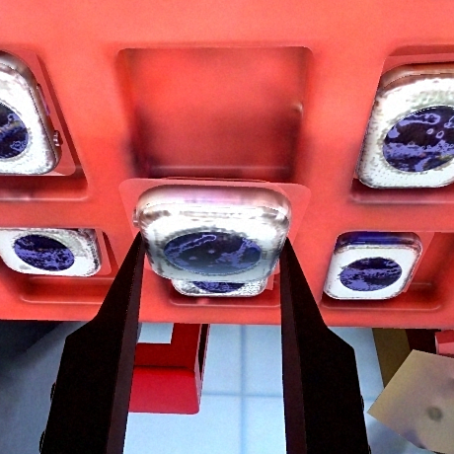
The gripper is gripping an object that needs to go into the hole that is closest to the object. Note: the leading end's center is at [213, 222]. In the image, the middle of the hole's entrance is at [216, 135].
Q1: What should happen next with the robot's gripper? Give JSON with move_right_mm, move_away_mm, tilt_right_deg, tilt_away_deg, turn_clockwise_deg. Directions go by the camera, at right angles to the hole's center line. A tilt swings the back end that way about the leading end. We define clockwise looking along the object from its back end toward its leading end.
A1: {"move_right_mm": -0.7, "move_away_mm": -5.9, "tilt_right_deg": -1, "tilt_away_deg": -11, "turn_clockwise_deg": -4}
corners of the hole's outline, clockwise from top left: [102, 47], [325, 42], [300, 199], [139, 200]
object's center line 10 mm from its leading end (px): [212, 255]
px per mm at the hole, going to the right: 3.2
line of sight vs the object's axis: 60°
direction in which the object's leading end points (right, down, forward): [0.03, -0.88, 0.47]
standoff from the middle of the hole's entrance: 30.9 mm
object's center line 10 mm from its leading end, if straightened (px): [212, 251]
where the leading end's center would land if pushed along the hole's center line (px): [217, 150]
